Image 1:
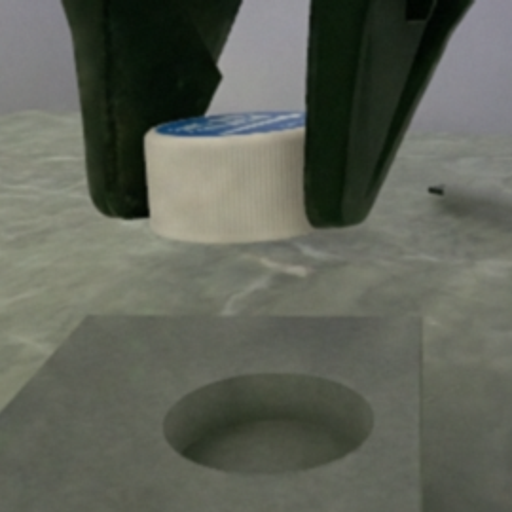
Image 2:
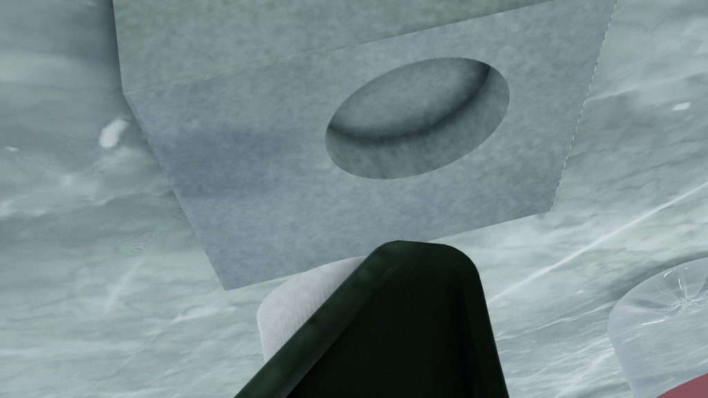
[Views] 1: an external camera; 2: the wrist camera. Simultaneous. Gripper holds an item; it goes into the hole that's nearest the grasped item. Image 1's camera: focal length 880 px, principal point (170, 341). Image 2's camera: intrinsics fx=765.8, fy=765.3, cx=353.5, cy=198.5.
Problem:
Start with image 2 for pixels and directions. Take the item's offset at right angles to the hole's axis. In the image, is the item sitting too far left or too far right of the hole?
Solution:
Left
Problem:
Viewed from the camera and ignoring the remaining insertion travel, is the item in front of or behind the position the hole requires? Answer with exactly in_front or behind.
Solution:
behind
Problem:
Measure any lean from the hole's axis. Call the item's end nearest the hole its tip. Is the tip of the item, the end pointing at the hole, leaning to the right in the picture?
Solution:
Yes
